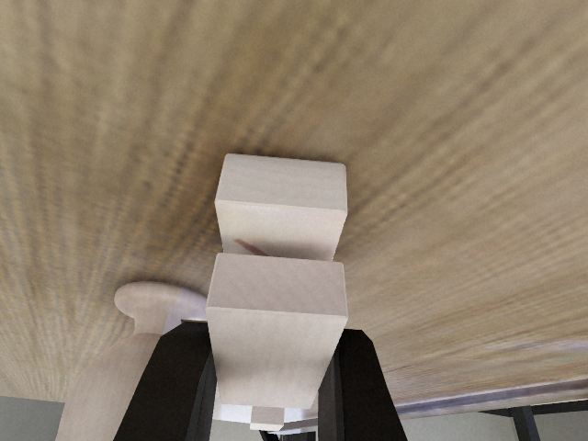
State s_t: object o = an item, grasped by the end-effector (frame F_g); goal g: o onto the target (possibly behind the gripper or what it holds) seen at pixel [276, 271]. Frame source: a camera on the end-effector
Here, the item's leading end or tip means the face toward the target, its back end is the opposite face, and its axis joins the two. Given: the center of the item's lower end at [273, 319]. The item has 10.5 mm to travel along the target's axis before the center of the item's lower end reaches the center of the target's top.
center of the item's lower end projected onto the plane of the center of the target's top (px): [276, 286]
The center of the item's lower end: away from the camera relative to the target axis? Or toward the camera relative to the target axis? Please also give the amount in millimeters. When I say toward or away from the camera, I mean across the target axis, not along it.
away, 10 mm
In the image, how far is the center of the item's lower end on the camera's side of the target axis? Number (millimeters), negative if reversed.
-10
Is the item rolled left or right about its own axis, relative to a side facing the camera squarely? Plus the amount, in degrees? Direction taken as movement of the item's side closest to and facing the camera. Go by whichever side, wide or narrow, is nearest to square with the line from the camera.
right, 1°
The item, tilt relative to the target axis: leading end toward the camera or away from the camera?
away
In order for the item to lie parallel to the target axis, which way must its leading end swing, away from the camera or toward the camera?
toward
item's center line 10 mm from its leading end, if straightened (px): [270, 355]
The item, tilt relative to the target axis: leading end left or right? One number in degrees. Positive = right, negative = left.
-1
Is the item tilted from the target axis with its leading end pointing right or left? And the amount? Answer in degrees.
left, 1°
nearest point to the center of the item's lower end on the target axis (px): [273, 307]
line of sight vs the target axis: 64°
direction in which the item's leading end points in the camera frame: [0.02, -0.72, 0.69]
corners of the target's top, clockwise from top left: [211, 201], [350, 213], [315, 313], [232, 307]
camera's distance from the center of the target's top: 10.3 cm
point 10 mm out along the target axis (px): [274, 305]
